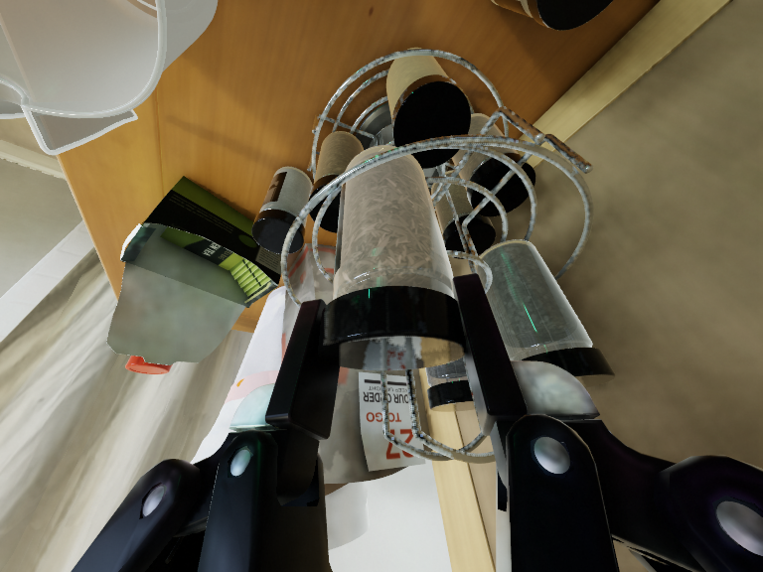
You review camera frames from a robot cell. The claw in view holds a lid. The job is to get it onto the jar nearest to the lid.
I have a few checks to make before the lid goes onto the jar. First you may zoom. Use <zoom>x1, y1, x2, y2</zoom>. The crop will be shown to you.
<zoom>250, 210, 520, 480</zoom>
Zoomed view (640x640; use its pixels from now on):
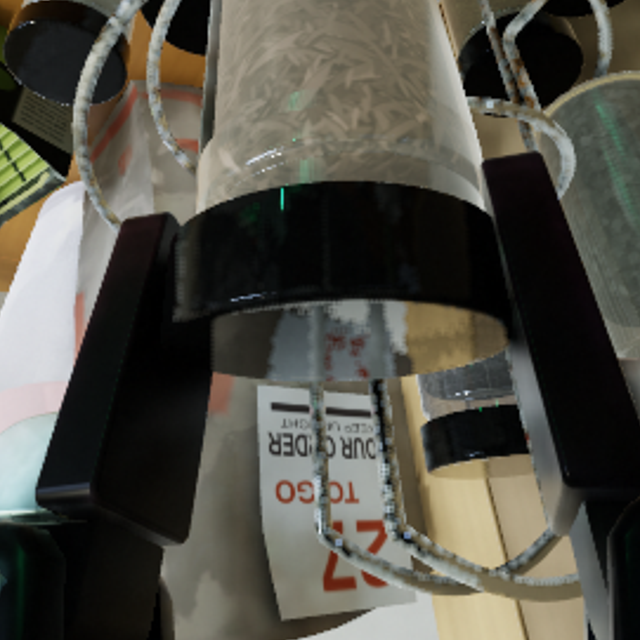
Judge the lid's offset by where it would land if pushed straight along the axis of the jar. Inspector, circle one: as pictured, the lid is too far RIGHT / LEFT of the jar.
Left
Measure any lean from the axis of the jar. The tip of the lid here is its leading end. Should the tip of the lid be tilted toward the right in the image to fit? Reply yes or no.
no
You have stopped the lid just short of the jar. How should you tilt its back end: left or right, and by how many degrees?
Right, 2°
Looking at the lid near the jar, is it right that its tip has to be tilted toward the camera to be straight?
No
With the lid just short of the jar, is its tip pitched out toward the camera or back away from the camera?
Out toward the camera
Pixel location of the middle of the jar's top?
[344, 235]
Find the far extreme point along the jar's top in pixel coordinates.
[349, 295]
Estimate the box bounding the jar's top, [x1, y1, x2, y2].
[196, 143, 492, 295]
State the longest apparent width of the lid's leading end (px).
333 px
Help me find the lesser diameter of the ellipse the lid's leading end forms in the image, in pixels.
127 px
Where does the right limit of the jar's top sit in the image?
[492, 222]
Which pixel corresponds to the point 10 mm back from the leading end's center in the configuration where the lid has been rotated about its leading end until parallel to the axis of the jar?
[341, 327]
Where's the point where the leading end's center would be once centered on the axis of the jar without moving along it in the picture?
[346, 257]
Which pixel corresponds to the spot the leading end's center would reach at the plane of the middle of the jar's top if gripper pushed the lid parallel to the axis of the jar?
[333, 237]
